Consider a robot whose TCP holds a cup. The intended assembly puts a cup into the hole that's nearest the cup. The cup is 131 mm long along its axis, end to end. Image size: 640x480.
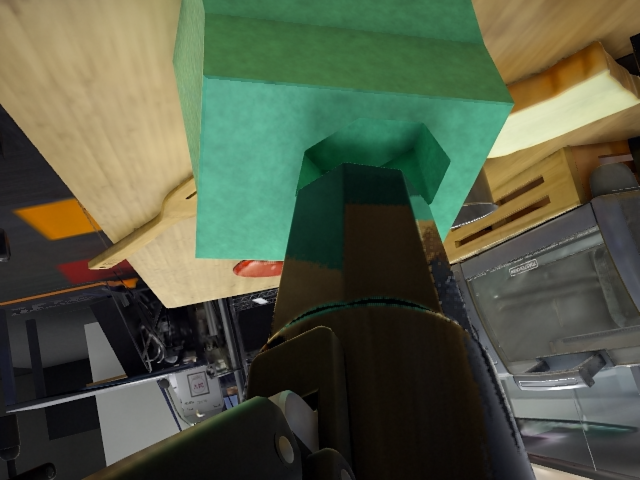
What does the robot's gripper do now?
Swing the cup's back end 4° right and 12° to the far side, pivoting on its leading end. Shift the cup 8 mm right. Then slide it straight in.
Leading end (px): (359, 220)
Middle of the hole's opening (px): (372, 178)
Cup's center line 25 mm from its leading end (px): (361, 262)
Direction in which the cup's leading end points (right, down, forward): [0.01, -0.63, 0.78]
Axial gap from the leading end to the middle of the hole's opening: 20 mm
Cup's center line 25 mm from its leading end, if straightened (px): (369, 271)
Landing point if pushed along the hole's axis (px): (352, 184)
